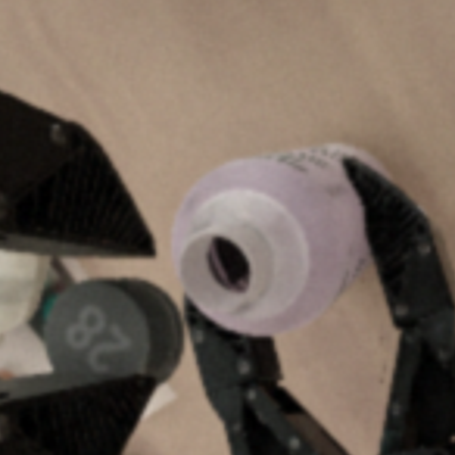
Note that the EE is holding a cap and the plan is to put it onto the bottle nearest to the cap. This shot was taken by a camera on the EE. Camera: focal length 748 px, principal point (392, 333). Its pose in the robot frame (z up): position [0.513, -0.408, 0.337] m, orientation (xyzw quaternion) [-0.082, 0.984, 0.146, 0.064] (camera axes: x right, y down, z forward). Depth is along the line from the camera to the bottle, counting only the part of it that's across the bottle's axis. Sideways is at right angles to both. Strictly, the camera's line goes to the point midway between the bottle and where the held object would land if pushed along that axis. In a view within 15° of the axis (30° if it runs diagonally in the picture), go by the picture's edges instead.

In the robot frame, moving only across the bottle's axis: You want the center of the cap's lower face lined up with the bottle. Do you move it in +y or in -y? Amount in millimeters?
-y, 13.0 mm
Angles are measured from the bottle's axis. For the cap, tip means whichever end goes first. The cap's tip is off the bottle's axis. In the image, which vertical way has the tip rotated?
Down
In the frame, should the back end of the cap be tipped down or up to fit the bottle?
down
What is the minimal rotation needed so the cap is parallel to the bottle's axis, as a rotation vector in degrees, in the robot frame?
[-13, -5, 0]
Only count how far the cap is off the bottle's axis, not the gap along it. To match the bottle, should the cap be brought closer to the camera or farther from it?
Closer
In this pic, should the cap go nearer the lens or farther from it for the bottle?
Nearer
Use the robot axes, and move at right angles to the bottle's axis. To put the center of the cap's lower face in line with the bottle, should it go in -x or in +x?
-x
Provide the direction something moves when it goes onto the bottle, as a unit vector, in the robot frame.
[0.00, 0.00, -1.00]
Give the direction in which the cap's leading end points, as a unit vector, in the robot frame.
[-0.09, 0.23, -0.97]
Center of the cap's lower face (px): (133, 335)
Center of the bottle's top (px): (216, 272)
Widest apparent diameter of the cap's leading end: 115 px
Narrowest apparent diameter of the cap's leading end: 105 px
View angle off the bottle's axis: 25°
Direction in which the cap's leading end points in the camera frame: [0.20, -0.04, 0.98]
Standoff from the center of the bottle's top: 30.9 mm
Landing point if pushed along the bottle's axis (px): (181, 307)
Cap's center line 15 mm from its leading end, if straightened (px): (103, 352)
